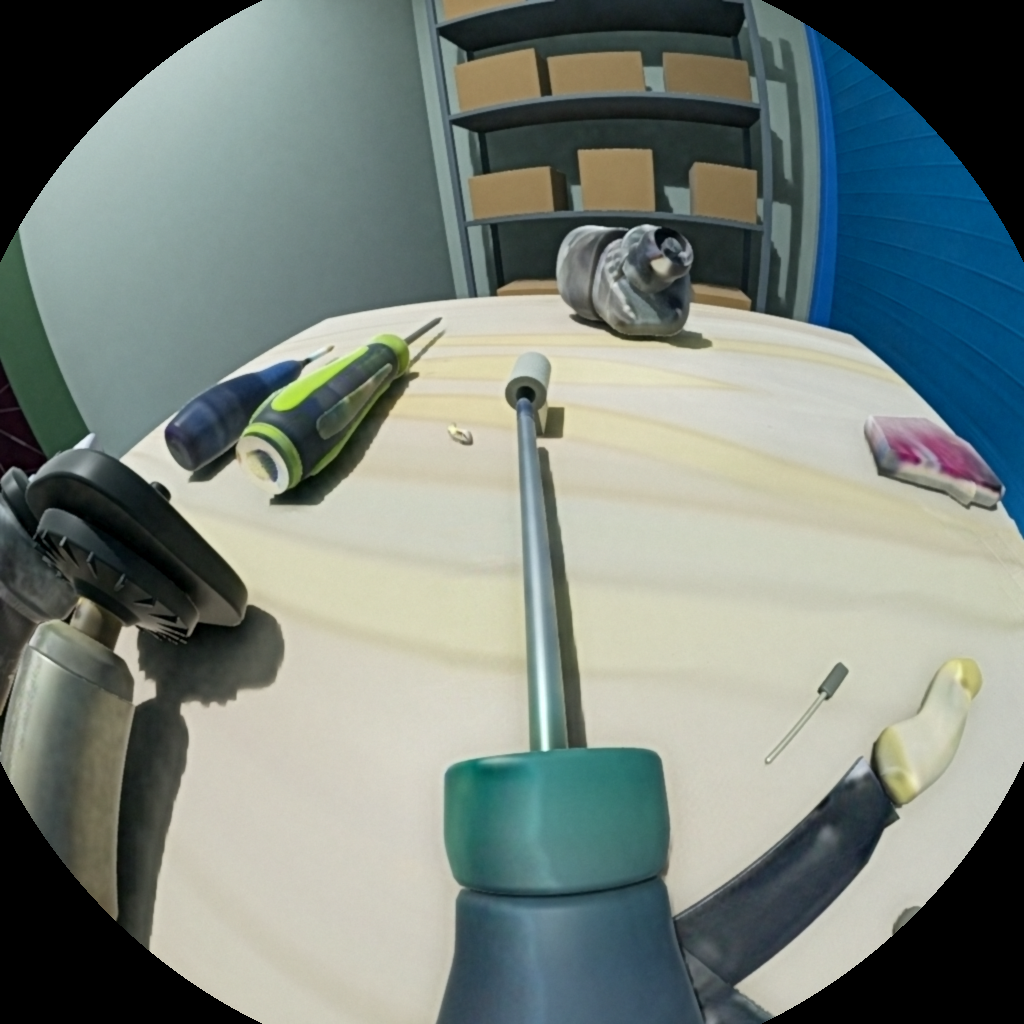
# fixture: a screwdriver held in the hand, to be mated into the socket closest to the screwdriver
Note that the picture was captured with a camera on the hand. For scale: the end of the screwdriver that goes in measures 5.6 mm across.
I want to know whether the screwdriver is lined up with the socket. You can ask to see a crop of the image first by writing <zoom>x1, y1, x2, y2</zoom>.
<zoom>460, 360, 560, 460</zoom>
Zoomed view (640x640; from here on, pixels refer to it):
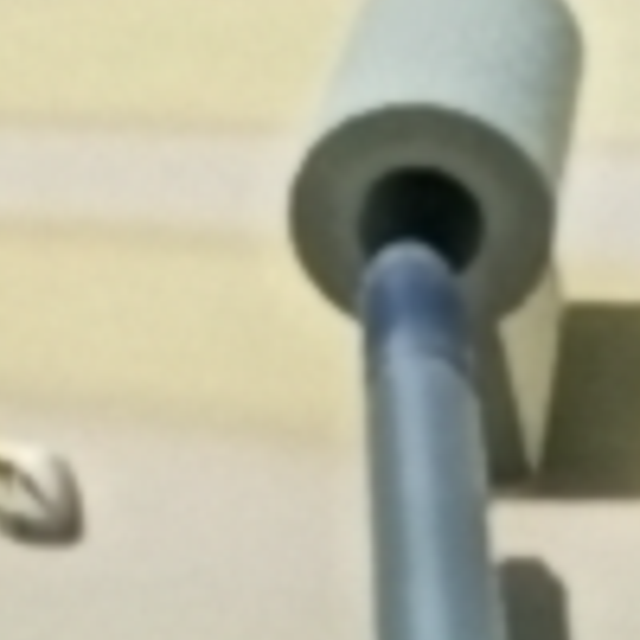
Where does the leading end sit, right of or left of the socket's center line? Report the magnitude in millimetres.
0.0 mm
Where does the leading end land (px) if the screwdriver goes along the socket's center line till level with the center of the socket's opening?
(420, 225)
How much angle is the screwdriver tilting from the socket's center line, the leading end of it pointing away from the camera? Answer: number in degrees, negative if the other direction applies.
3.0
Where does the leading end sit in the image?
(407, 271)
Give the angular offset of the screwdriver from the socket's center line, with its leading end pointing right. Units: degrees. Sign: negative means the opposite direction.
-8.9
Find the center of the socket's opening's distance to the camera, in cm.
14.1 cm
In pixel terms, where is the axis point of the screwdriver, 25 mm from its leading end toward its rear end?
(427, 512)
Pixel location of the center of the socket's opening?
(419, 224)
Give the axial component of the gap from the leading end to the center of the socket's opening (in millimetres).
5.8 mm
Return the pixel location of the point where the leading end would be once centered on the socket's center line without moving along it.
(406, 270)
